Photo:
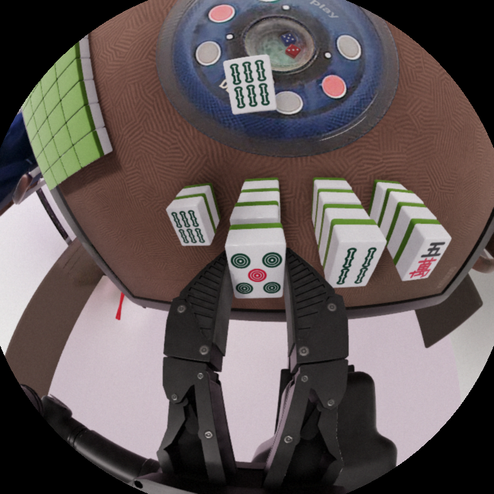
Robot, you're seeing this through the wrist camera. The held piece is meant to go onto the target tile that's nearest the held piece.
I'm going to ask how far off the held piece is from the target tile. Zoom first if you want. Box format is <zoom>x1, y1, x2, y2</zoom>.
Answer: <zoom>200, 190, 310, 300</zoom>
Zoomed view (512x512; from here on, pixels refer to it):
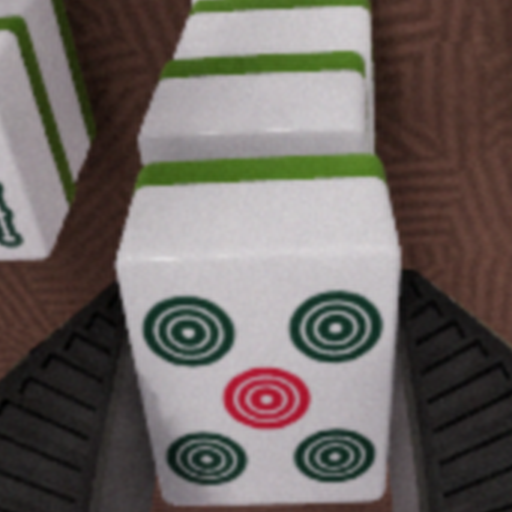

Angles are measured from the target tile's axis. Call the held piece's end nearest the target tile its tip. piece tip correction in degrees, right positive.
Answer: 4

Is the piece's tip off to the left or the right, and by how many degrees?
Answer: The left, 4°

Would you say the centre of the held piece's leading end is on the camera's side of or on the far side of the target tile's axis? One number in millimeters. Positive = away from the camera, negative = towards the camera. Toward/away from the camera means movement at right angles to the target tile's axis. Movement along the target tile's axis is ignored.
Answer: -0.4

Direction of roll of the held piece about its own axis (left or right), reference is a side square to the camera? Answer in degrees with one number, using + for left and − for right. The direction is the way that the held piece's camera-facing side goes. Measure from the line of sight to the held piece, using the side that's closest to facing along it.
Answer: 4

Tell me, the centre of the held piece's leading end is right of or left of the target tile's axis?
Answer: right

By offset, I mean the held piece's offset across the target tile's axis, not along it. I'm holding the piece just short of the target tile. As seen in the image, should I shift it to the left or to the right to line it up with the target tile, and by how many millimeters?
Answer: To the left, 1.7 mm

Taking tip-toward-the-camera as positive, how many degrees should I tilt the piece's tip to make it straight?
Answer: 7 degrees

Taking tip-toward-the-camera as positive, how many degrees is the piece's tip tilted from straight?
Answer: -7 degrees

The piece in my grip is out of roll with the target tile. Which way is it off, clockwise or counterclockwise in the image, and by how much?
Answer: Clockwise, by 2°.

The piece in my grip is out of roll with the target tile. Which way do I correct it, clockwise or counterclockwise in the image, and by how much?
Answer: Counterclockwise, by 2°.
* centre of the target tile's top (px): [263, 252]
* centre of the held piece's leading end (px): [268, 289]
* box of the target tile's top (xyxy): [132, 126, 371, 350]
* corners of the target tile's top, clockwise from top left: [132, 134], [365, 126], [371, 350], [184, 349]
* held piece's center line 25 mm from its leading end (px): [266, 398]
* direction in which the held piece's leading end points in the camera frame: [0.06, -0.59, 0.81]

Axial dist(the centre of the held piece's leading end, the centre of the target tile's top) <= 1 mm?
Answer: no
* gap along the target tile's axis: 9.0 mm
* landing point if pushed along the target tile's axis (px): [273, 251]
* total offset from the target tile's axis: 1.7 mm
